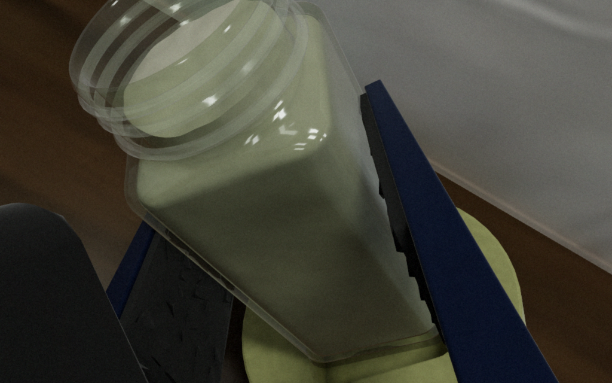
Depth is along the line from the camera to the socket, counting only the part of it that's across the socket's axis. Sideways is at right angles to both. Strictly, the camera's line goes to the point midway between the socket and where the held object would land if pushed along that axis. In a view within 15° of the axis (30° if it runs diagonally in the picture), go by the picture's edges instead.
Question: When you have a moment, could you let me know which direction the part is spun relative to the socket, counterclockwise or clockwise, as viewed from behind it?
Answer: Clockwise

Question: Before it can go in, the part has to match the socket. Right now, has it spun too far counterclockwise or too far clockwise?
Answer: clockwise

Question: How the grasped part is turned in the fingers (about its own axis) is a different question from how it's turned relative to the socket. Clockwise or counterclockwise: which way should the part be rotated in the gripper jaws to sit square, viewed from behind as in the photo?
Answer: Counterclockwise

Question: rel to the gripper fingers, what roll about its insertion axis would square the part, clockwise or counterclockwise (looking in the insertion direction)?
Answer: counterclockwise

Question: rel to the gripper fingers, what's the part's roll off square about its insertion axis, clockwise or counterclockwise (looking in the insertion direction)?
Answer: clockwise

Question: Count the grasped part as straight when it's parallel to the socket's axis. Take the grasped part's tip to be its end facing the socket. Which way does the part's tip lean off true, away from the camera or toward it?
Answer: Away

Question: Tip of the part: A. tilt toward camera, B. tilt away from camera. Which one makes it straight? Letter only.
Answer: A

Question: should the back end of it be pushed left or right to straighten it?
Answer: right

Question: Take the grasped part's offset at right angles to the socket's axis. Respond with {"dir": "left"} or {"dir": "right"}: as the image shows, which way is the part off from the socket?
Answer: {"dir": "right"}
